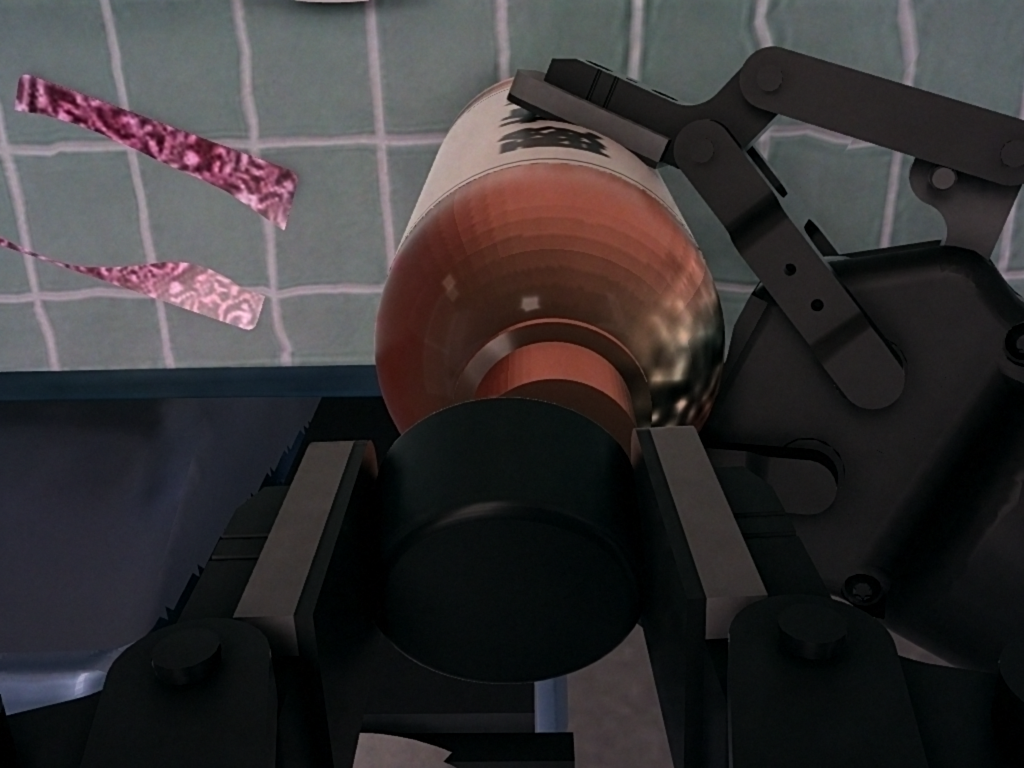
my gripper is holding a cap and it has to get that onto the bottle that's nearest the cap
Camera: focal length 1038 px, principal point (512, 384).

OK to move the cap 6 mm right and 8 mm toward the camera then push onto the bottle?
Not yet. That move goes the wrong way. Tilt the cap's tail end 15° toward the camera, pivoting on its leading end. Move the cap 6 mm right and 8 mm away from the camera. Then push it straight on.
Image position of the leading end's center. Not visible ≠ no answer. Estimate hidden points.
(506, 495)
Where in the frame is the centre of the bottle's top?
(554, 459)
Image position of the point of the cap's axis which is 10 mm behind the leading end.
(506, 559)
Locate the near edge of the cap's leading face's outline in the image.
(504, 395)
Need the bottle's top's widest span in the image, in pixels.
176 px
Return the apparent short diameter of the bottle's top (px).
156 px
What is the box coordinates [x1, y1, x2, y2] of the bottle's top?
[466, 378, 642, 535]
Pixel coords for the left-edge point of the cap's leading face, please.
(376, 497)
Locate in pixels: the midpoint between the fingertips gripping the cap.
(505, 534)
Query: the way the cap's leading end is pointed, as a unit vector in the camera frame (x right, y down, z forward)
[-0.01, -0.62, 0.78]
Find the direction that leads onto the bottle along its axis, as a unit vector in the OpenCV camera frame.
[0.02, -0.40, 0.92]
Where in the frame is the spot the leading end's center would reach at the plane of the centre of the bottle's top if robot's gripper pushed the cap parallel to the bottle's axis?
(510, 409)
